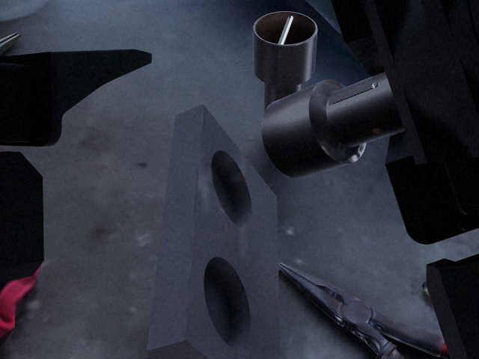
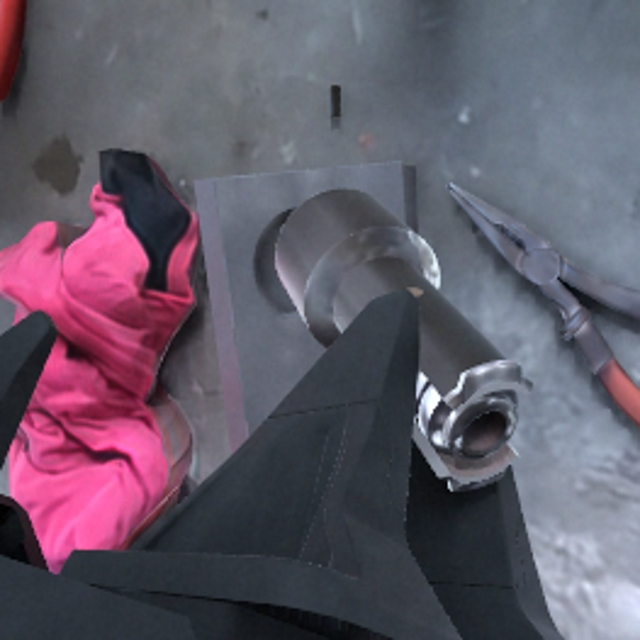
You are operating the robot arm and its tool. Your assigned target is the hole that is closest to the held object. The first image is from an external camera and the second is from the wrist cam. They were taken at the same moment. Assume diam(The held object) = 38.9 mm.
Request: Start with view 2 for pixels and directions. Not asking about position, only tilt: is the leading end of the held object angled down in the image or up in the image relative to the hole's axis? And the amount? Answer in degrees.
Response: Up, 21 degrees
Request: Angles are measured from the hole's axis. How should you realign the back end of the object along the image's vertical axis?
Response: Tilt it up
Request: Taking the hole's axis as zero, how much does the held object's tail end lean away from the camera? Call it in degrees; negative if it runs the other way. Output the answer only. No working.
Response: -11
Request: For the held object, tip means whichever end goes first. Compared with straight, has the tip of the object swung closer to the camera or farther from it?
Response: farther
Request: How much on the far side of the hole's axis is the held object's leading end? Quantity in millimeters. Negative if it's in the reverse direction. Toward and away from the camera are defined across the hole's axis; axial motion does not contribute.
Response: -11.7
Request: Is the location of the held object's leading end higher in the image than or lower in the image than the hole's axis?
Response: Higher
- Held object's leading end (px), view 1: (290, 139)
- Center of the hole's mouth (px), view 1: (232, 188)
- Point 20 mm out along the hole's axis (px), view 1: (267, 176)
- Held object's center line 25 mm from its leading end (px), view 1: (329, 124)
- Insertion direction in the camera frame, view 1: [-0.87, 0.31, 0.38]
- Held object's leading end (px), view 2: (336, 249)
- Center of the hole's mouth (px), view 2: (303, 262)
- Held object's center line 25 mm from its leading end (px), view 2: (366, 285)
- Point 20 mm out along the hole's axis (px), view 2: (334, 267)
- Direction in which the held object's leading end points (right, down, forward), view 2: [-0.33, -0.47, 0.82]
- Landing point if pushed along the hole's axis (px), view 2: (277, 243)
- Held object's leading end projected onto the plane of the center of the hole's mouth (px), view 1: (222, 164)
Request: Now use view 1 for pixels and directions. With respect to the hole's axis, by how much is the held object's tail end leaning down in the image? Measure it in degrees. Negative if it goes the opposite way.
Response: +1
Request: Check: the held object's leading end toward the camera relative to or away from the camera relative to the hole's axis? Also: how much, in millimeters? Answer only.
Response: Toward, 0.6 mm
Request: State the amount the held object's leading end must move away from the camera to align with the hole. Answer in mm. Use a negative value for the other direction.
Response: +0.6
